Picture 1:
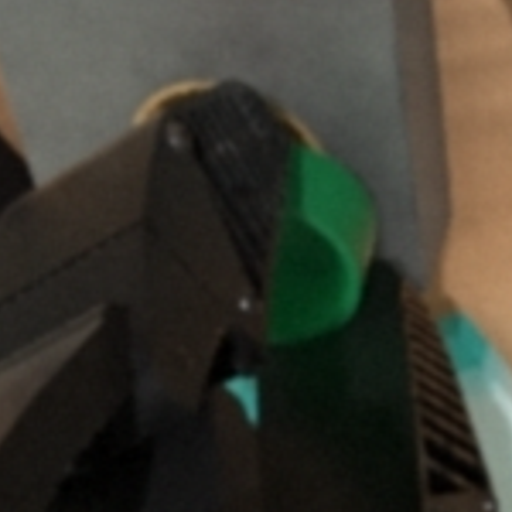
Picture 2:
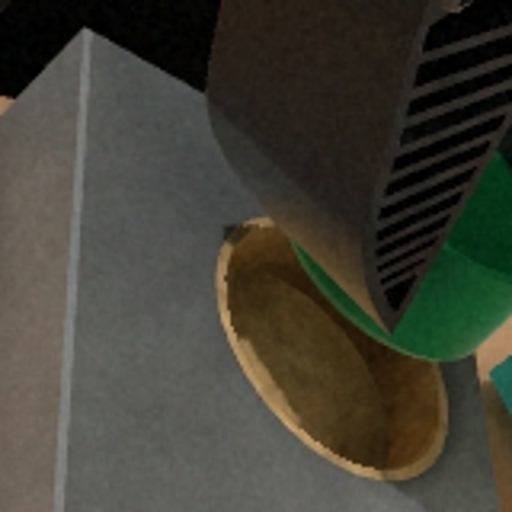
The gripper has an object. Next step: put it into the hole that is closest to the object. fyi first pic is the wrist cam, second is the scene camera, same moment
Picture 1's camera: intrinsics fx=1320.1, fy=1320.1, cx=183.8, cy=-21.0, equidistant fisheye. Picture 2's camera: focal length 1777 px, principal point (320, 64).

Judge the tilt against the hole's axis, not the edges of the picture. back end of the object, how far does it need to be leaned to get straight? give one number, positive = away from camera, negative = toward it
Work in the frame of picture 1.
+5°

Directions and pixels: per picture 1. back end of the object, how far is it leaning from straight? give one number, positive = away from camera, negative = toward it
-5°

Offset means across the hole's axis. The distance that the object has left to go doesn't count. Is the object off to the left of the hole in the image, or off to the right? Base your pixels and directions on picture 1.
It's off to the right.

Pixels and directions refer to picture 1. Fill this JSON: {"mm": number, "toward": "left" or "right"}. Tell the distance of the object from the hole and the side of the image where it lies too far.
{"mm": 10.7, "toward": "right"}

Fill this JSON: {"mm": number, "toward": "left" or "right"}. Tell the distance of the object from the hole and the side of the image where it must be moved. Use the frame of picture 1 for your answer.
{"mm": 10.7, "toward": "left"}

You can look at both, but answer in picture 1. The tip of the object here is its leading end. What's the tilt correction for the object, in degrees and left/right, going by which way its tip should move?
4° right

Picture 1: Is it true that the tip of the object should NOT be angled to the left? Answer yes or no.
yes
